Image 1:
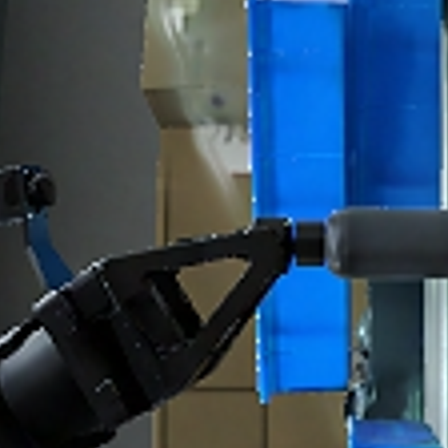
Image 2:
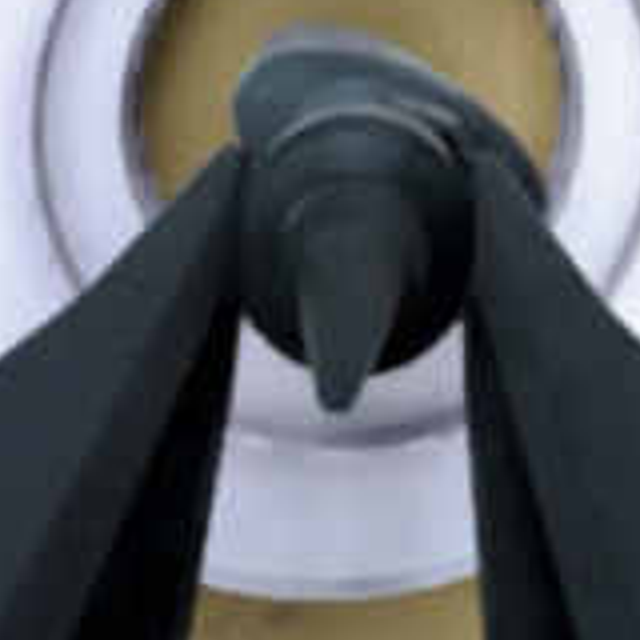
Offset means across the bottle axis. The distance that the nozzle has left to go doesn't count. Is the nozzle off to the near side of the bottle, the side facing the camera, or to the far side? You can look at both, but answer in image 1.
far
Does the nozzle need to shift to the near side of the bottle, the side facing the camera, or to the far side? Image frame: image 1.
near
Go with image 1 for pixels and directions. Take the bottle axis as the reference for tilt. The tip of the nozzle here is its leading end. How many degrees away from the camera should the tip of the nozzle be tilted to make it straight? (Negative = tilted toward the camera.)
5°
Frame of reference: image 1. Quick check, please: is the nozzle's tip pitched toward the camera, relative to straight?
Yes
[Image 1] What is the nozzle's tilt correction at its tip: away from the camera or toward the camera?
The tip needs 5° away from the camera.
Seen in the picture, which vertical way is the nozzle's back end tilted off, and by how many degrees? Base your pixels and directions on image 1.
Up, 3°
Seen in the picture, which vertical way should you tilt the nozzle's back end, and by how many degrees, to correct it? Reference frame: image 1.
Down, 3°
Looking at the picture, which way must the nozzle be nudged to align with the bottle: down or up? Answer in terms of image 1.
Up
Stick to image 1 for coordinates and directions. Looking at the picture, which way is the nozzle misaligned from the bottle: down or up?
Down
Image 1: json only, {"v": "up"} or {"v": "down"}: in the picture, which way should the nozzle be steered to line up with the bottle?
{"v": "up"}
